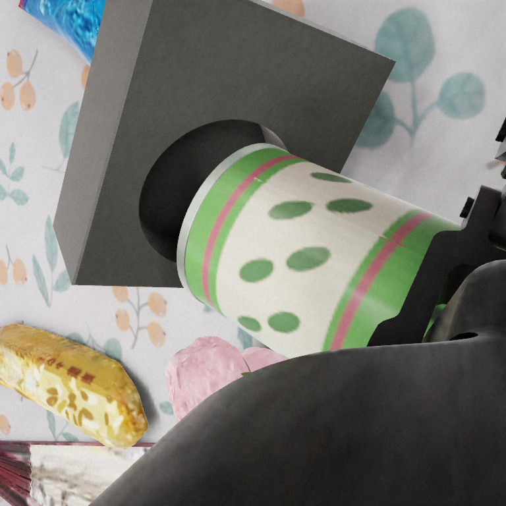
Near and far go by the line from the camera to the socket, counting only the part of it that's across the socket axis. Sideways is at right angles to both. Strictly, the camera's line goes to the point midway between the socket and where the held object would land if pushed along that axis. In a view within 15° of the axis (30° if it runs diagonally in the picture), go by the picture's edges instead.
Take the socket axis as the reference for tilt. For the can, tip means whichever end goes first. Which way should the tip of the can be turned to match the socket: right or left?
Right
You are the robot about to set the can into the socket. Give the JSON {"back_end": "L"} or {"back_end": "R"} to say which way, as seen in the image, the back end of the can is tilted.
{"back_end": "R"}
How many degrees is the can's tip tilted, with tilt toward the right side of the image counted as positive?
-19°
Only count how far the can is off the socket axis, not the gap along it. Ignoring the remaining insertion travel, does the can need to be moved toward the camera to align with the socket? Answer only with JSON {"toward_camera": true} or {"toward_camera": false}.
{"toward_camera": false}
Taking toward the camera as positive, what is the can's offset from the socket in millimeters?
1.8 mm
